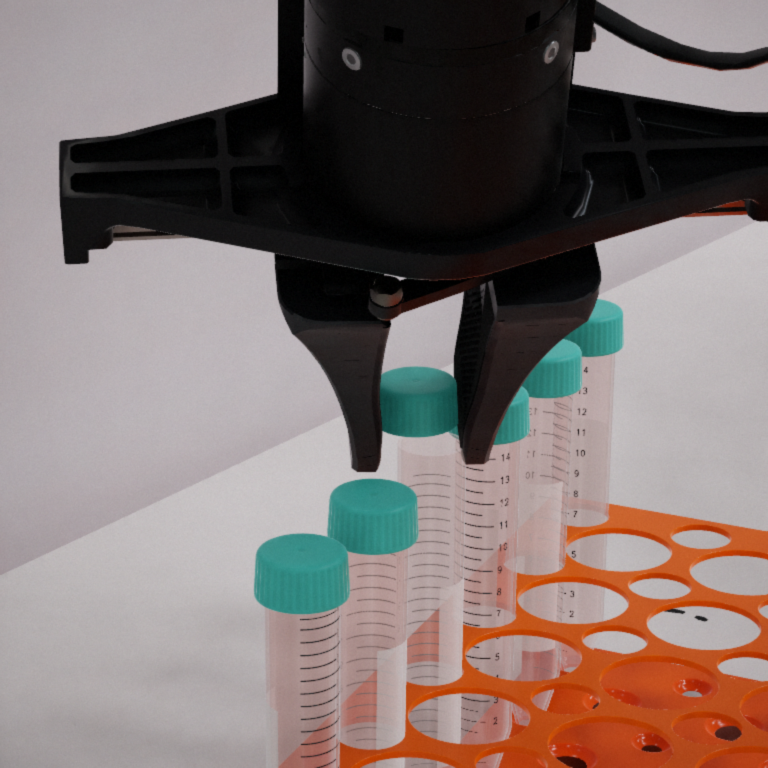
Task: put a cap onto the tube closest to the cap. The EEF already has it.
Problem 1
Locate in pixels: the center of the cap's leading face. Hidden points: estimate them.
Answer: [415, 420]

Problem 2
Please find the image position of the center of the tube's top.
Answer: [431, 443]

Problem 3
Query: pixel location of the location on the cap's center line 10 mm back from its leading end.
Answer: [415, 382]

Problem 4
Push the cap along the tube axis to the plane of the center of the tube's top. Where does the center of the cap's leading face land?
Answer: [415, 431]

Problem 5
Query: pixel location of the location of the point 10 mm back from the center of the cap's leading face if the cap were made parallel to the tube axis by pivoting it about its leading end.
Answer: [416, 382]

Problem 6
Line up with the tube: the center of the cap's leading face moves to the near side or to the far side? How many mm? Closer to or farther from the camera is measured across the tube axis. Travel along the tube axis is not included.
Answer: Near side, 7.4 mm

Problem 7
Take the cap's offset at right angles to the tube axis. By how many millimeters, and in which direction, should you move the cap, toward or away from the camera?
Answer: 7.4 mm toward the camera

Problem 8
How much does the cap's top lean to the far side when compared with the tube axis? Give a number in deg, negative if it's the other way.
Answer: -2

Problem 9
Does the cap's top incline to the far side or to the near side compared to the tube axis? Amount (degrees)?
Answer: Near side, 2°
